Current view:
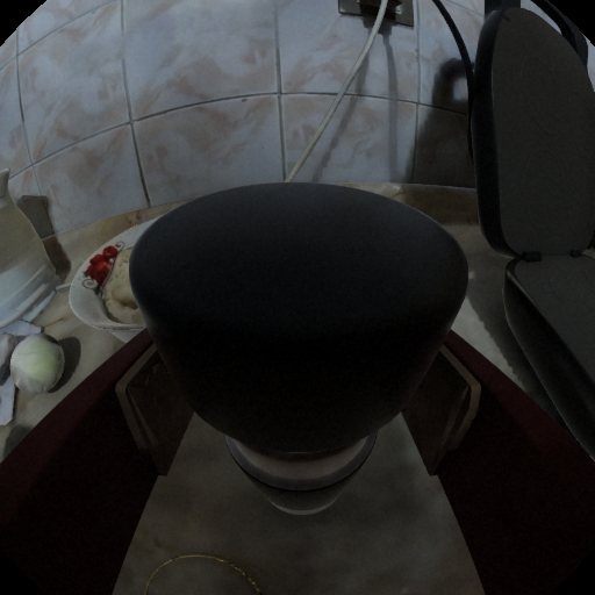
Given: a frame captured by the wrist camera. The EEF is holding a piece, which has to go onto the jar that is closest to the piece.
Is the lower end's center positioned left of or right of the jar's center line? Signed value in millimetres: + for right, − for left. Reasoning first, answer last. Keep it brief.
Lower end at (297, 328), jar at (298, 375)
Gap along the axis ≈ 15.6 mm
Pushed straight on, it lands at (299, 373)
Its miss has a component of 1.4 px right
Scale that way ≈ 4.22 px/mm
Offset = 1.4 / 4.22 = 0.3 mm
=> 0.3
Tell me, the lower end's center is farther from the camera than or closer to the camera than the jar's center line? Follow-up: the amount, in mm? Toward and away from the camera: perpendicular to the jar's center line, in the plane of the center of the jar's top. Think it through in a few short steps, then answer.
Lower end at (297, 328), jar at (298, 375)
Gap along the axis ≈ 15.6 mm
Pushed straight on, it lands at (299, 373)
Its miss has a component of 1.4 px farther from the camera
Scale that way ≈ 3.42 px/mm
Offset = 1.4 / 3.42 = 0.4 mm
=> 0.4 mm farther
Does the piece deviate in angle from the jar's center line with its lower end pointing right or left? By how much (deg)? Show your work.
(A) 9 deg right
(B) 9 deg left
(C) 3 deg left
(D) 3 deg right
Lower end at (297, 328)
20 mm back along its center line: (299, 232)
If it were straight, that would be at (292, 233)
The difference has a component of 7.2 px right
At about 6.61 px/mm, that's 7.2 / 6.61 = 1.1 mm
Its top leans asin(1.1 / 20) = 3° that way, so its lower end points left
=> C
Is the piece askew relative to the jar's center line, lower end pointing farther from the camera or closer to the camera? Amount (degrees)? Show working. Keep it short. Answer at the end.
Lower end at (297, 328)
20 mm back along its center line: (299, 232)
If it were straight, that would be at (292, 233)
The difference has a component of 0.9 px farther from the camera
At about 2.78 px/mm, that's 0.9 / 2.78 = 0.3 mm
Its top leans asin(0.3 / 20) = 1° that way, so its lower end points closer to the camera
=> 1 deg closer
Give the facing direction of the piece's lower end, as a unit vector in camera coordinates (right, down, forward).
[-0.02, 0.79, 0.61]
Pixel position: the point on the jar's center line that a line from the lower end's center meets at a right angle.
(295, 329)
